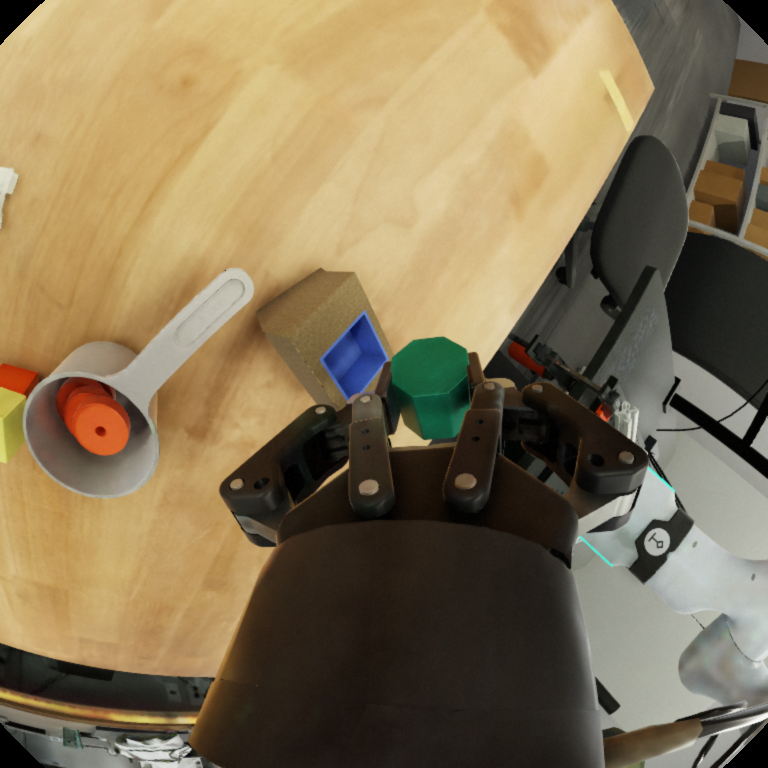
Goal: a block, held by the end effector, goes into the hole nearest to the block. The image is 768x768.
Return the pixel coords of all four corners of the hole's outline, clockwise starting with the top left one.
(364, 313), (386, 359), (351, 403), (322, 359)

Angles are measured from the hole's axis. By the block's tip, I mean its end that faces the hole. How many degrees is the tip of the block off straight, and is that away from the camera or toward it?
2°, away from the camera

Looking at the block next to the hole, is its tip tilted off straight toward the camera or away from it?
Its tip is tilted off away from the camera.

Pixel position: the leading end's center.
(408, 372)

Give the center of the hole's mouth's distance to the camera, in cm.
21.4 cm

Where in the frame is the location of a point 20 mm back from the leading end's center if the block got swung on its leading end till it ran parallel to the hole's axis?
(440, 380)

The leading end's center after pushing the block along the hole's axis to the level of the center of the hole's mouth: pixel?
(359, 359)

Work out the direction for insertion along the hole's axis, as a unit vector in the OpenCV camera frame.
[-0.76, -0.23, 0.61]

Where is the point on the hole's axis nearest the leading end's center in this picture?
(407, 372)

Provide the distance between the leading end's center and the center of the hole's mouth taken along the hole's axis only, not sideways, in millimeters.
38

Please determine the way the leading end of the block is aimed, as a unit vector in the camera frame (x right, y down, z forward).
[-0.64, -0.47, 0.61]

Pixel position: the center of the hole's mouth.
(357, 359)

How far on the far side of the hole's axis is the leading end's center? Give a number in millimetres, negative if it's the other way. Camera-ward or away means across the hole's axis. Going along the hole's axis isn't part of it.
1

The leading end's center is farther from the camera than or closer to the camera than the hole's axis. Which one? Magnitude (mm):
1 mm farther

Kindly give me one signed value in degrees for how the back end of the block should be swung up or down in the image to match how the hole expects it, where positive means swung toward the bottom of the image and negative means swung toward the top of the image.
-15°

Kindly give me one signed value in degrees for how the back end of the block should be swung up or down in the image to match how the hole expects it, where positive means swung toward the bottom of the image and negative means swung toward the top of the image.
-15°
